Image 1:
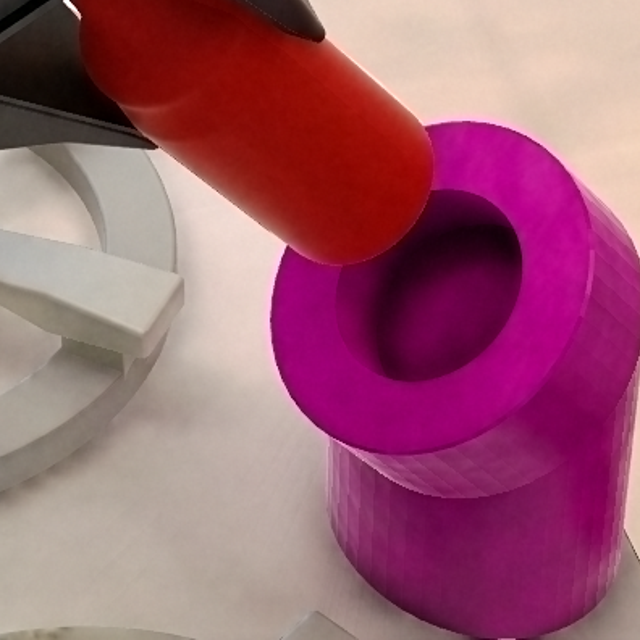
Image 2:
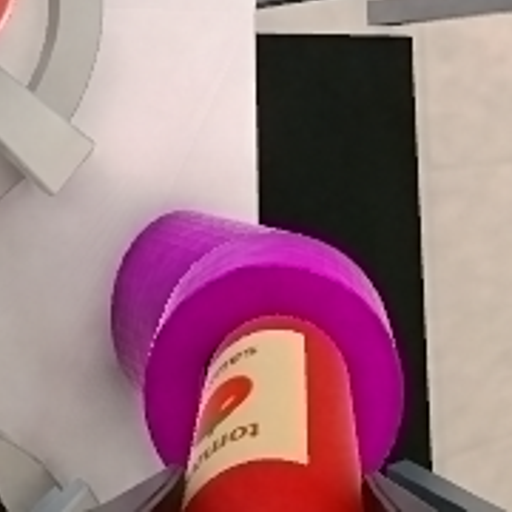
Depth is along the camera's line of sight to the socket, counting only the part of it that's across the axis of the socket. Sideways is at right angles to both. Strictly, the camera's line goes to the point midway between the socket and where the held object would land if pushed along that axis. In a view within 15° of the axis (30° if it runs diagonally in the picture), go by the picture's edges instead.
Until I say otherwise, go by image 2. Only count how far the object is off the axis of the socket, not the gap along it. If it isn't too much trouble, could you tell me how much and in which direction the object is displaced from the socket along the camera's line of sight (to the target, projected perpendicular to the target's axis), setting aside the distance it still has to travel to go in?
12.5 mm toward the camera
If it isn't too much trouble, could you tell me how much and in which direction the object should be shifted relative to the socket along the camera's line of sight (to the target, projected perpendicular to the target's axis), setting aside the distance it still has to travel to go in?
12.5 mm away from the camera
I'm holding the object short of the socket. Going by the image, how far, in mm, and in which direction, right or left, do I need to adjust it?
1.0 mm, left
